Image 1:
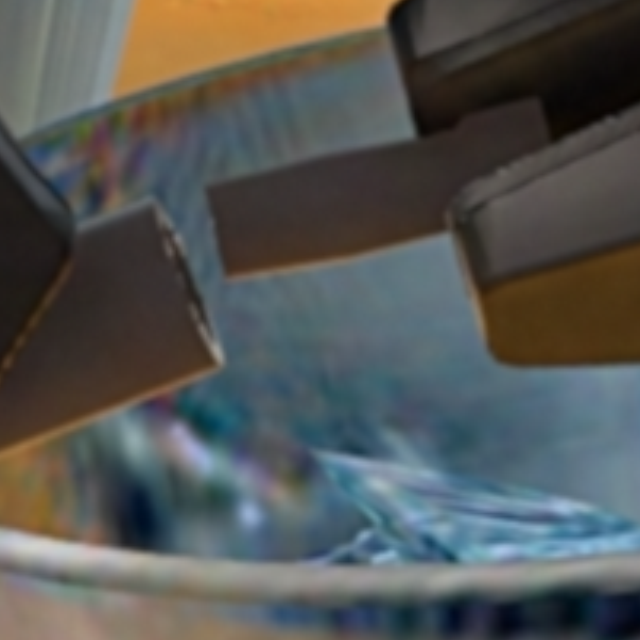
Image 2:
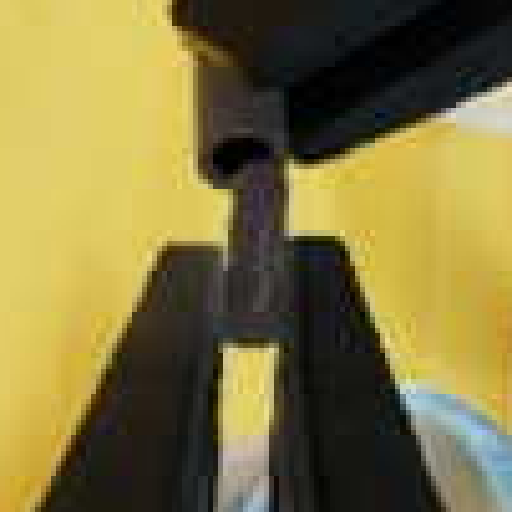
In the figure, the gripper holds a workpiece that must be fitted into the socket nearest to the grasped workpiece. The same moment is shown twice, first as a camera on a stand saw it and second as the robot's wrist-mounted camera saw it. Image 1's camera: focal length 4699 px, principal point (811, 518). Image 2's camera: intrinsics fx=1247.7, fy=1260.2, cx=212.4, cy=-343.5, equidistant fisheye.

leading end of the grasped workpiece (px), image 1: (214, 232)
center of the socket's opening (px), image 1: (187, 282)
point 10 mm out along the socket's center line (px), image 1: (388, 205)
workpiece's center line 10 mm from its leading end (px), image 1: (424, 187)
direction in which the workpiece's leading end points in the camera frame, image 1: [-0.97, 0.22, -0.11]
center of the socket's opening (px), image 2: (242, 161)
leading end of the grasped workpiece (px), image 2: (262, 176)
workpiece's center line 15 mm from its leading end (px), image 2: (249, 319)
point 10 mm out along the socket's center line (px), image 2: (245, 243)
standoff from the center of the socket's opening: 1.9 mm
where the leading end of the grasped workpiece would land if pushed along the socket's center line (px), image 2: (261, 160)
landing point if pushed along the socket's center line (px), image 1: (174, 247)

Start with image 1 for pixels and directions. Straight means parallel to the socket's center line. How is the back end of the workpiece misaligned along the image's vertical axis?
Tilted down

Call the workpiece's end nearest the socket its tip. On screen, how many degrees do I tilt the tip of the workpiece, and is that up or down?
9°, down

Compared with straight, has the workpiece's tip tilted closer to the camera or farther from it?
Closer to the camera.

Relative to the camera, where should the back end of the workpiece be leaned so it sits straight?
Toward the camera

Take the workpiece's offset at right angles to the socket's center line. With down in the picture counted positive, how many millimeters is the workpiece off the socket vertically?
-1.7 mm
